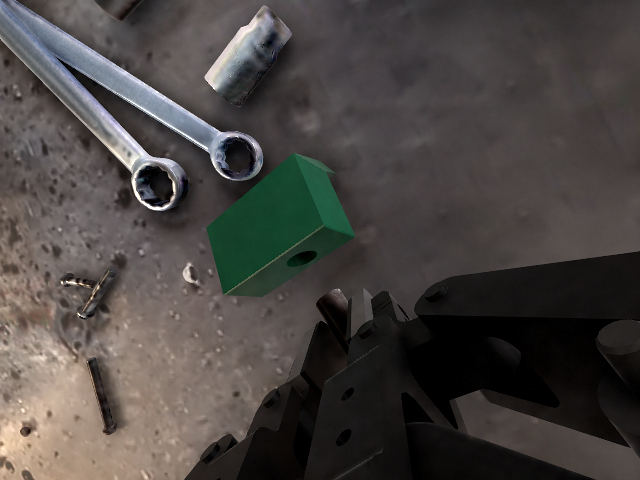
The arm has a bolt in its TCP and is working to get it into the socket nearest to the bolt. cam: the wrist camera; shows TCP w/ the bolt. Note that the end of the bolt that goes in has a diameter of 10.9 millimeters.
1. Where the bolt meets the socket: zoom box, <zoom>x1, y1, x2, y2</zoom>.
<zoom>260, 210, 400, 350</zoom>
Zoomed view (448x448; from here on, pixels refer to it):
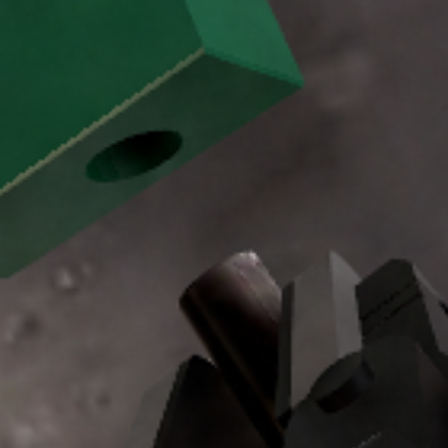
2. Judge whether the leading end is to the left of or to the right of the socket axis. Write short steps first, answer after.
Leading end at (216, 280), socket at (134, 156)
Gap along the axis ≈ 18.2 mm
Pushed straight in, it lands at (164, 145)
Its miss has a component of 31.7 px to the right
Scale that way ≈ 8.12 px/mm
Offset = 31.7 / 8.12 = 3.9 mm
Final answer: right
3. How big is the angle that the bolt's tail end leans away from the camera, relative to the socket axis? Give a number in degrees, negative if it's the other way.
-2
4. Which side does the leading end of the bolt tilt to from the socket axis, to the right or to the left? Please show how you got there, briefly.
Leading end at (216, 280)
10 mm back along its center line: (263, 350)
If it were straight, that would be at (247, 360)
The difference has a component of 18.6 px to the right
At about 8.83 px/mm, that's 18.6 / 8.83 = 2.1 mm
Its tail end leans asin(2.1 / 10) = 12° that way, so its leading end points to the left
Final answer: left
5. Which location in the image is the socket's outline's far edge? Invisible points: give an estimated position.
(141, 174)
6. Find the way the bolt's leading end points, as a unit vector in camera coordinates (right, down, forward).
[-0.53, -0.73, 0.43]
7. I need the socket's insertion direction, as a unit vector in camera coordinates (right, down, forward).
[-0.35, -0.84, 0.41]
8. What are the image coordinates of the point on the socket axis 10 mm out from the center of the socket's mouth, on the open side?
(161, 229)
